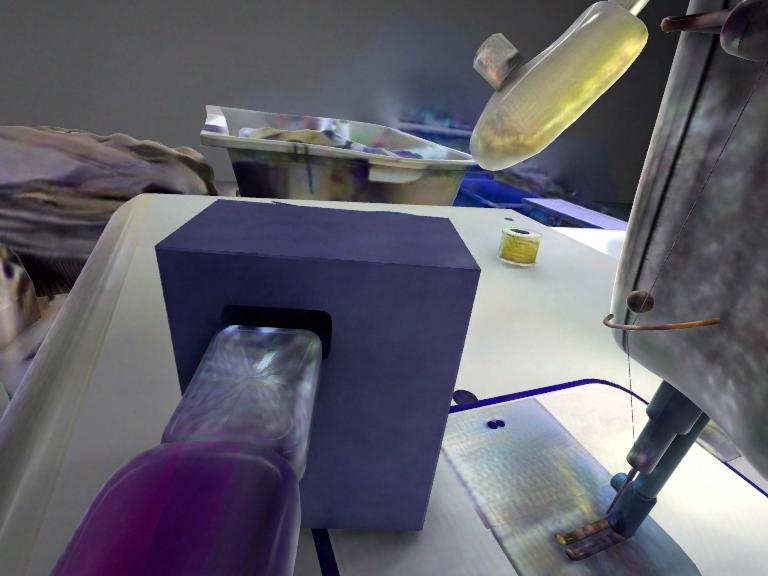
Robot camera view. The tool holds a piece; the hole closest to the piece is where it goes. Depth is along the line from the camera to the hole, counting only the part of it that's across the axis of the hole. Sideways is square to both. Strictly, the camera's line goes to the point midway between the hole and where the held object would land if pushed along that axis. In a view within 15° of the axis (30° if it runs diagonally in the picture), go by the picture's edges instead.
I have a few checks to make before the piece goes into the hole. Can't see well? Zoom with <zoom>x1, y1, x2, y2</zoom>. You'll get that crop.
<zoom>80, 166, 490, 576</zoom>
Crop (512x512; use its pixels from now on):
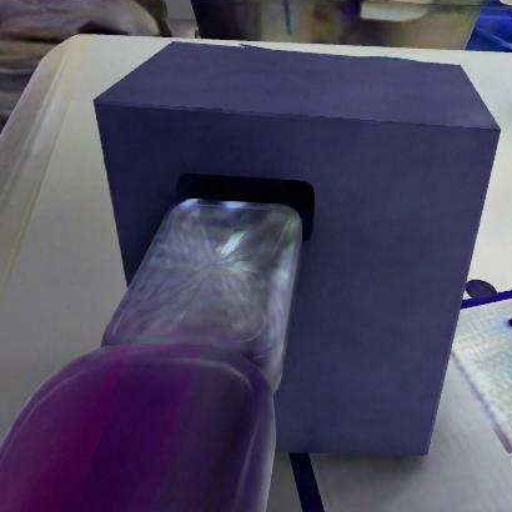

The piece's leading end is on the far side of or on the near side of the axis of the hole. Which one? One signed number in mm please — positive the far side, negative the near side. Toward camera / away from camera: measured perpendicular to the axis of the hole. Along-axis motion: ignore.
1.8

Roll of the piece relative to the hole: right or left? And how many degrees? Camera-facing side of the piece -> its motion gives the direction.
0°

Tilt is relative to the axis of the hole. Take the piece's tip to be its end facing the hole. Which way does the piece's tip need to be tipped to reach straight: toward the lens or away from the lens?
Away from the lens, by 7°.

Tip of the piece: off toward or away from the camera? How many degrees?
Toward, 7°

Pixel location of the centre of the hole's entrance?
[246, 209]

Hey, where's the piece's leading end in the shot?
[241, 221]

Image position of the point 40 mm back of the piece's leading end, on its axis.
[166, 448]

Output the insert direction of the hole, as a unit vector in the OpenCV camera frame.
[-0.04, -0.45, 0.89]

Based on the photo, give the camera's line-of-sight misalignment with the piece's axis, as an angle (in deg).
44°

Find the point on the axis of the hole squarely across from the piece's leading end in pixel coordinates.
[245, 213]

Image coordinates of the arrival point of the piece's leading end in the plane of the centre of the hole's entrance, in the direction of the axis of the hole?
[242, 216]

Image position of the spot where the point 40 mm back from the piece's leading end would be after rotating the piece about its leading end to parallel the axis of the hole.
[165, 424]
